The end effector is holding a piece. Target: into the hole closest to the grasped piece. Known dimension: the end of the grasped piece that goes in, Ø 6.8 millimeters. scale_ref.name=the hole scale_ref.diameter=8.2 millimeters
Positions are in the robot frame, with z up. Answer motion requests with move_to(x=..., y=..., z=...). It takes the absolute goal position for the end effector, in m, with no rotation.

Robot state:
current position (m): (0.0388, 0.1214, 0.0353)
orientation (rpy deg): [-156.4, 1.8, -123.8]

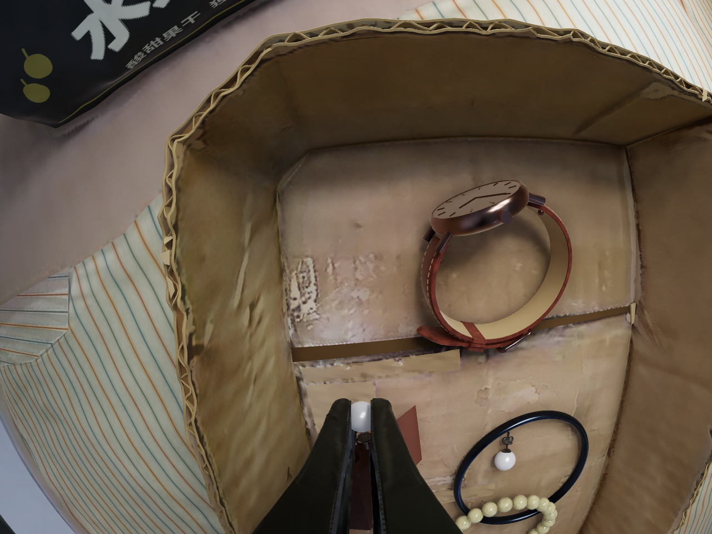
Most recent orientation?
[-156.4, 1.8, -123.8]
